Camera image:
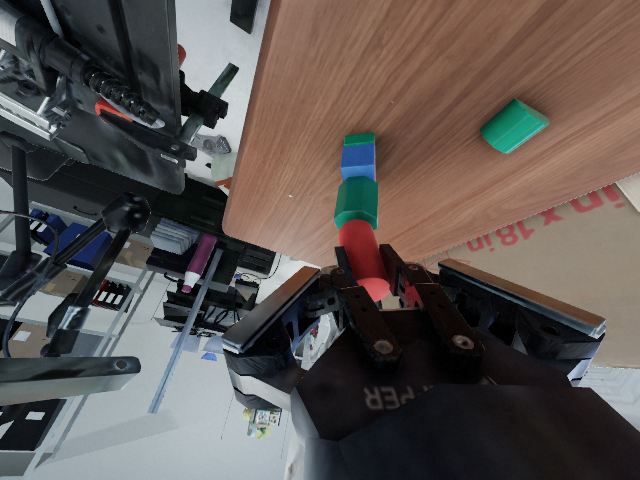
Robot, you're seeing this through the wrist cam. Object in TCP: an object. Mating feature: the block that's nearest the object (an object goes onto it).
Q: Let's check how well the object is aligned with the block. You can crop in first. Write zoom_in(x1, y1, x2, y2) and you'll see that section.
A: zoom_in(300, 190, 440, 330)
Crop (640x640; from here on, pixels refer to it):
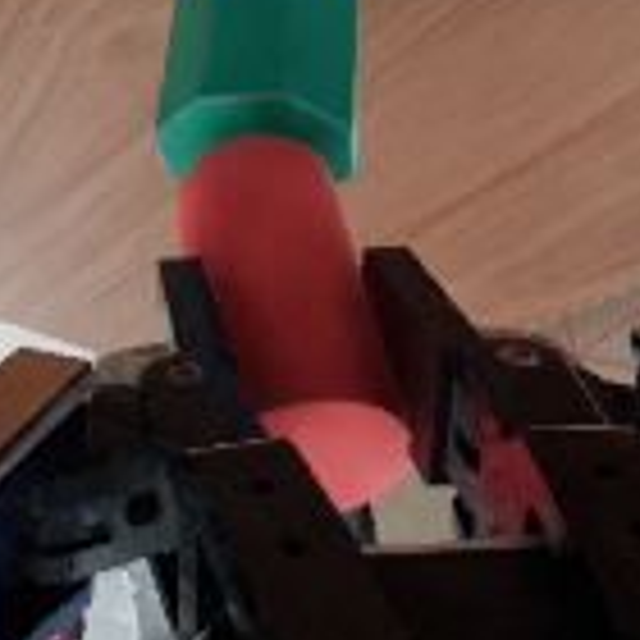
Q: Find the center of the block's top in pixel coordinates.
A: [254, 156]
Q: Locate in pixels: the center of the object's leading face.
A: [253, 195]
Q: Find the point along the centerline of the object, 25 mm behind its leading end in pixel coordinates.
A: [273, 289]
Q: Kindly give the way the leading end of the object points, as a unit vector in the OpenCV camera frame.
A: [-0.03, -0.67, 0.74]
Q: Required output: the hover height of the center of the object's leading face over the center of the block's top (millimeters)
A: 9.1
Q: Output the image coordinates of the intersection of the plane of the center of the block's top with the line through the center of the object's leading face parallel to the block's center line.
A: [256, 156]
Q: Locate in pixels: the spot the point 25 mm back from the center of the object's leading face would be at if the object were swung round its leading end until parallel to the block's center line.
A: [243, 313]
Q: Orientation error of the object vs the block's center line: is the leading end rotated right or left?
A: left
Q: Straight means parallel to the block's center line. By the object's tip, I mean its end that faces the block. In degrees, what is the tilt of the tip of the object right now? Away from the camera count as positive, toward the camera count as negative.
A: +17°
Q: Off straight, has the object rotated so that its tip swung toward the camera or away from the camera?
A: Away from the camera
